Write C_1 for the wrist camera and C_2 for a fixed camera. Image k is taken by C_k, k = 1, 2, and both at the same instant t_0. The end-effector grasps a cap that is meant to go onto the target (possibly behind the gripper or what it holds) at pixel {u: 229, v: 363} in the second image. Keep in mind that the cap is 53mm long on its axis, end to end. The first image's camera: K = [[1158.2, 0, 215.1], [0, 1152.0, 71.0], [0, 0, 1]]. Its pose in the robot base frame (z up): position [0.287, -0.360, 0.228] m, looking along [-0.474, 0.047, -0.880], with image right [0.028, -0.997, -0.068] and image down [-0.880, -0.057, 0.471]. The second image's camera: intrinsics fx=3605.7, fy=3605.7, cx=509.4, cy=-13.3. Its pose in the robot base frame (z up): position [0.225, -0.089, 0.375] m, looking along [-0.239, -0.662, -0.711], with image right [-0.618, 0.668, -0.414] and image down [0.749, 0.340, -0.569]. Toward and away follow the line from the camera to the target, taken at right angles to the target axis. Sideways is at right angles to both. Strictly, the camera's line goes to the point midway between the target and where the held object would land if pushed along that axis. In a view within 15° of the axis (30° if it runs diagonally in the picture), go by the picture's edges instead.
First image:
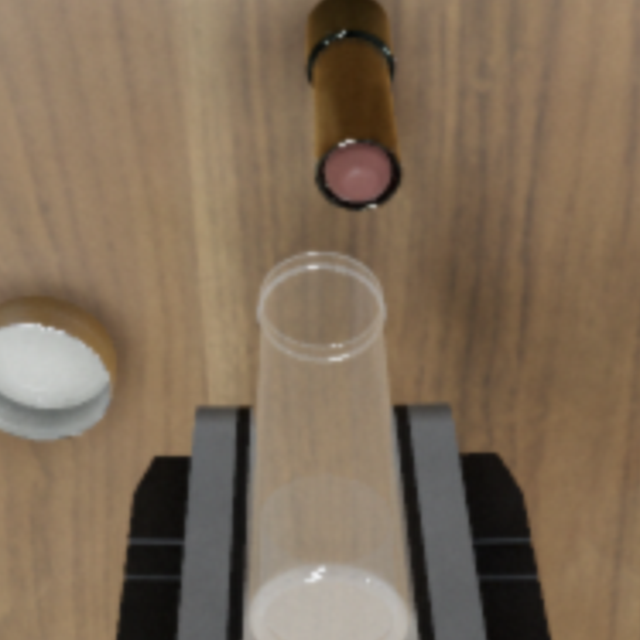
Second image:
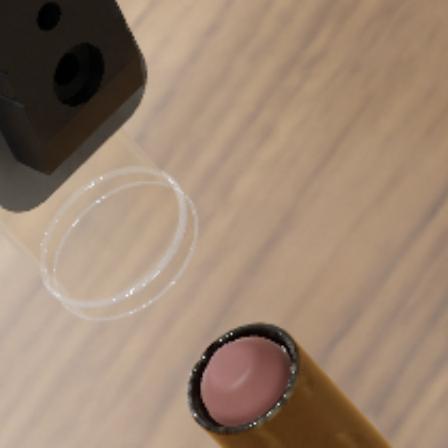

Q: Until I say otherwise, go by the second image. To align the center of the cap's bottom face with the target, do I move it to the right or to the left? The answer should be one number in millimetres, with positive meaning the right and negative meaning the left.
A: -0.3
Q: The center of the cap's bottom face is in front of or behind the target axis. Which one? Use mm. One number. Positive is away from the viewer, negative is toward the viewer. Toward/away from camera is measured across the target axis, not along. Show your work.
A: The second image: leading end at [125, 251], target at [229, 363]
The first image: leading end at [321, 300], target at [359, 185]
Let g be the gap along the axis, d the offset away from the second image's camera, and s the offset to the right in the second image
s ≈ 0.3 mm
In the second image it looks 16.8 mm out along the axis: 0.68 g + 0.73 d = 16.8
In the first image it looks -6.7 mm across the axis (right is positive): 0.95 d - 0.31 s = -6.7
Solving: g = 32.2 mm, d = -7.0 mm
So: -7.0
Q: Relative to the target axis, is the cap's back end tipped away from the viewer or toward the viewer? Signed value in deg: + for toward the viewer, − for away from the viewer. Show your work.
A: If it were straight, the cap would be seen about 45° from end-on
It's seen about 46° from end-on
Its back end leans 46 - 45 = 1° away from the viewer, so its leading end points toward the viewer
So: -1
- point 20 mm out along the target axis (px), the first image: [364, 257]
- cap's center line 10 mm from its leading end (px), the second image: [81, 201]
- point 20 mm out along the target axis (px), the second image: [147, 276]
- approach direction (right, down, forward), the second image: [0.41, 0.57, 0.71]
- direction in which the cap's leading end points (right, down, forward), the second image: [0.41, 0.58, 0.70]
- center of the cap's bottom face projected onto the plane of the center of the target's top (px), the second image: [261, 394]
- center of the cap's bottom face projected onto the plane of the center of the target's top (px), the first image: [318, 179]
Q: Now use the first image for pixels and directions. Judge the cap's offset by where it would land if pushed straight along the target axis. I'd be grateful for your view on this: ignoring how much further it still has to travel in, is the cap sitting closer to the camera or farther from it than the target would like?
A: closer
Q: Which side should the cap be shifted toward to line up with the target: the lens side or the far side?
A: the far side
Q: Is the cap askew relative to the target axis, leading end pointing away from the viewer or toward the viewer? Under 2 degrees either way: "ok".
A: ok
